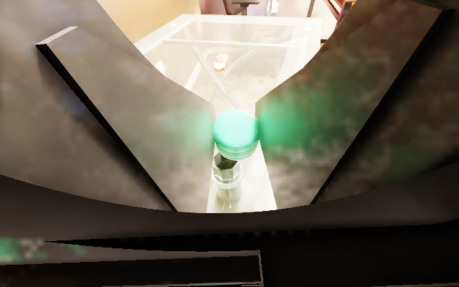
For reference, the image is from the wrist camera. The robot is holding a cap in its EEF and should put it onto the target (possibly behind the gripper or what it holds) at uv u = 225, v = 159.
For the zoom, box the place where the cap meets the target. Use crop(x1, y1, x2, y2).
crop(190, 100, 290, 200)
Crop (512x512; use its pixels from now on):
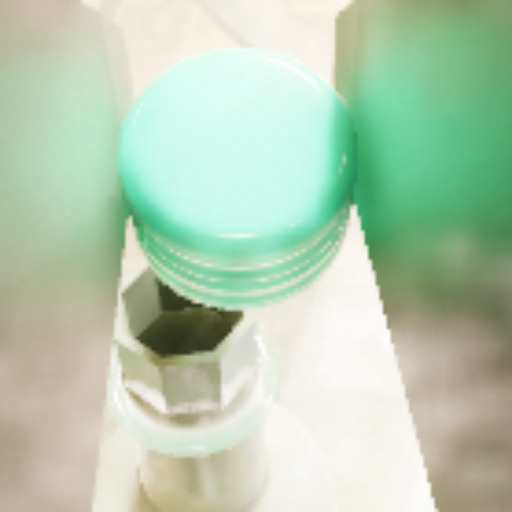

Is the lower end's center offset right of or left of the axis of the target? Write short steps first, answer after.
Lower end at (240, 209), target at (182, 304)
Gap along the axis ≈ 18.4 mm
Pushed straight on, it lands at (244, 299)
Its miss has a component of 62.8 px right
Scale that way ≈ 7.45 px/mm
Offset = 62.8 / 7.45 = 8.4 mm
So: Right

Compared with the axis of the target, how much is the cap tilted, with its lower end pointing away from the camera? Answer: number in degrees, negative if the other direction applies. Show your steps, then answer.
Lower end at (240, 209)
10 mm back along its center line: (238, 168)
If it were straight, that would be at (237, 150)
The difference has a component of 16.2 px towards the camera
At about 6.49 px/mm, that's 16.2 / 6.49 = 2.5 mm
Its top leans asin(2.5 / 10) = 14° that way, so its lower end points away from the camera
So: 14

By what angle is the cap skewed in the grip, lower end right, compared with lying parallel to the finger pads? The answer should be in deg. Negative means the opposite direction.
0
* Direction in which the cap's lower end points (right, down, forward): [0.06, 0.44, 0.90]
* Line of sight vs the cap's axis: 27 degrees
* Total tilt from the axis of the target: 14 degrees
